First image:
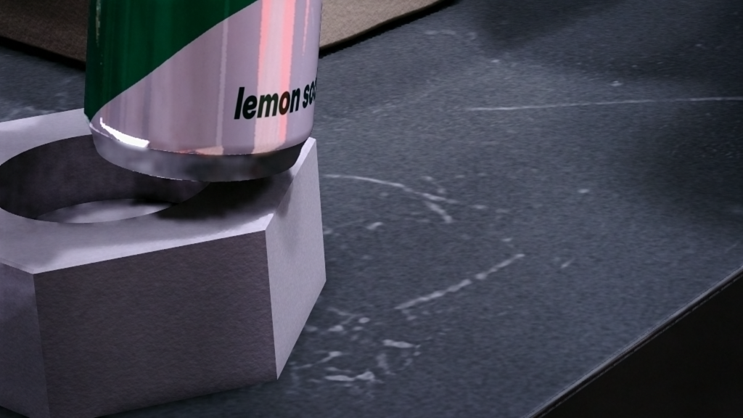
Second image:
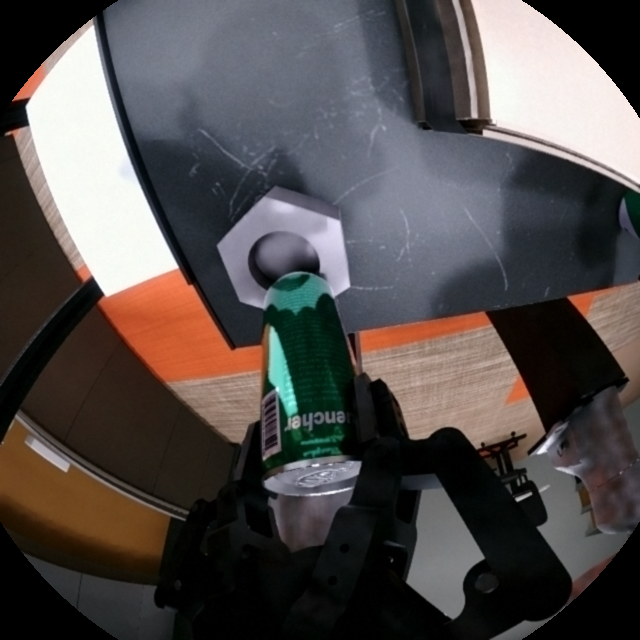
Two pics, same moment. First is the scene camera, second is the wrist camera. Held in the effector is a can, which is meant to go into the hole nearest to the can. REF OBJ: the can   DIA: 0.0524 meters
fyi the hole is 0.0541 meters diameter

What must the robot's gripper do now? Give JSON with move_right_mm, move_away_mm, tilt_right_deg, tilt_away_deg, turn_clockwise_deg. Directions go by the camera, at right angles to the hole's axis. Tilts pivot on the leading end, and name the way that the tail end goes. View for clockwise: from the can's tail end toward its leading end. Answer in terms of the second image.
{"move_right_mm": -17.8, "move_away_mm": -19.2, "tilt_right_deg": -10, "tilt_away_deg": 3, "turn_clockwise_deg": 0}
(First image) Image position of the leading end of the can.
(196, 153)
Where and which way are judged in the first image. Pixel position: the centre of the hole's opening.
(101, 175)
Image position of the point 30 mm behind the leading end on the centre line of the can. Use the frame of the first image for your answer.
(204, 26)
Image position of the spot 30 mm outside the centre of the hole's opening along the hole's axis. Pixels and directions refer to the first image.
(88, 55)
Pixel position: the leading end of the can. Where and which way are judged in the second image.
(299, 298)
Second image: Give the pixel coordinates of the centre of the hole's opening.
(283, 265)
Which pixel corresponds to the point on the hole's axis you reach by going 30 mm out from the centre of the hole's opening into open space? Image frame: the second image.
(275, 287)
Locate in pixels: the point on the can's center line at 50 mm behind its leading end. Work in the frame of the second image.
(305, 345)
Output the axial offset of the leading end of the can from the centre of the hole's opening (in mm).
9 mm
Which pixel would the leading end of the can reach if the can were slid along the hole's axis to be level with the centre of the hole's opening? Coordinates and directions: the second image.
(300, 291)
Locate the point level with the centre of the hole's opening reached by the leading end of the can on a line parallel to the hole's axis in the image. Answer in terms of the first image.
(199, 188)
